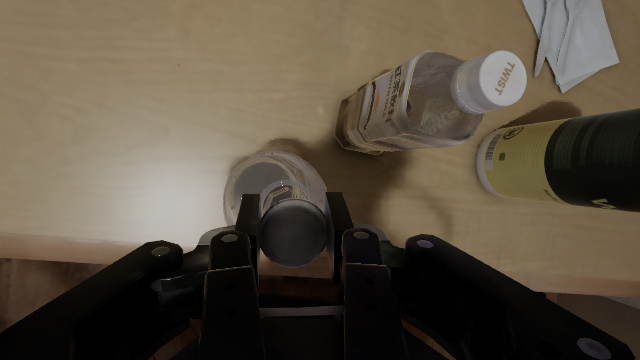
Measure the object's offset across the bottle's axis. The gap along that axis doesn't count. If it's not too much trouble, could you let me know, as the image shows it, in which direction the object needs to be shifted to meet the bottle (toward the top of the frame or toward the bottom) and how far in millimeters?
Toward the top of the frame, 4.7 mm
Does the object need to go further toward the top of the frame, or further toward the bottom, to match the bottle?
Further toward the top
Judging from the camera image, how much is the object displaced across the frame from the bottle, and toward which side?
2.4 mm toward the left
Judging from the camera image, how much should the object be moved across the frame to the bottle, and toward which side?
2.4 mm toward the right
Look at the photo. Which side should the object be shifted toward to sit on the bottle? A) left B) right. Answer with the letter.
B
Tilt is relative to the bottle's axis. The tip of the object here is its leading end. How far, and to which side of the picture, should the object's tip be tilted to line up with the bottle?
8° to the left
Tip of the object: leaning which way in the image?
Right
